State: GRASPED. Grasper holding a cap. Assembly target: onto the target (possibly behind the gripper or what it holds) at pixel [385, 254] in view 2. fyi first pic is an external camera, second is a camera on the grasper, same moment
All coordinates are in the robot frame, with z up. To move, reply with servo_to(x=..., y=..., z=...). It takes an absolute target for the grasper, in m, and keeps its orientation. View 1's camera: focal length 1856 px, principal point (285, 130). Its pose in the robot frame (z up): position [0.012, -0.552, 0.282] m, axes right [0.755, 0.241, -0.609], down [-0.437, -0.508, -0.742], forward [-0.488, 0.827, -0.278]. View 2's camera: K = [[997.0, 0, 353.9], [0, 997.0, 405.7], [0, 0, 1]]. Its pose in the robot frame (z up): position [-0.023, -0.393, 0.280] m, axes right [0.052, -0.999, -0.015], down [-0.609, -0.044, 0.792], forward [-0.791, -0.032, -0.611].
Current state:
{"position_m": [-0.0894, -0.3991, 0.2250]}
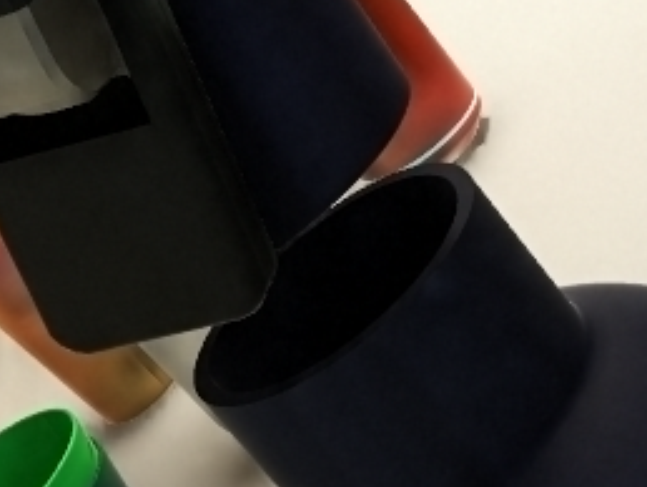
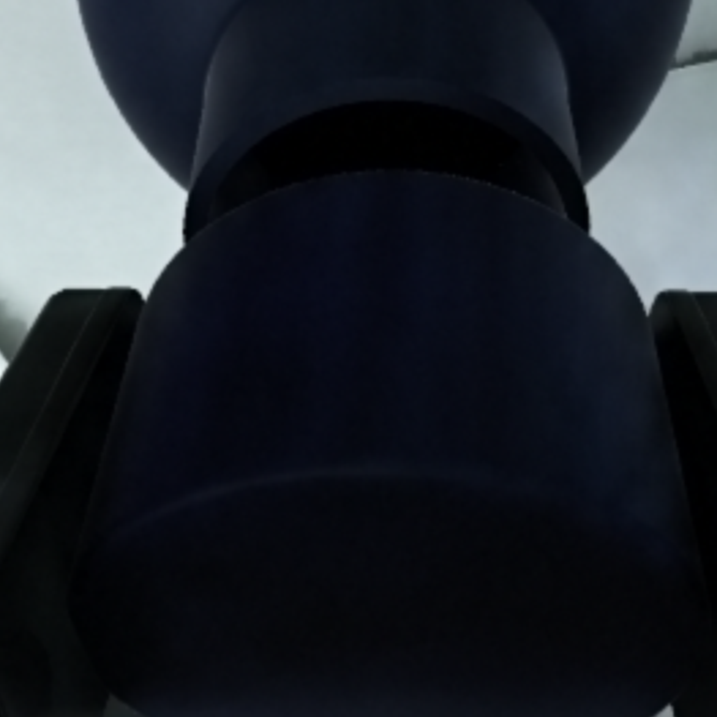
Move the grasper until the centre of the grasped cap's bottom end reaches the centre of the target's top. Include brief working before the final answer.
Now at [-0.0894, -0.3991, 0.2250]
Move by [0.0017, 0.0005, -0.0129]
x: -0.0894 + 0.0017 = -0.0877
y: -0.3991 + 0.0005 = -0.3986
z: 0.2250 - 0.0129 = 0.2121
Final answer: servo_to(x=-0.0877, y=-0.3986, z=0.2121)
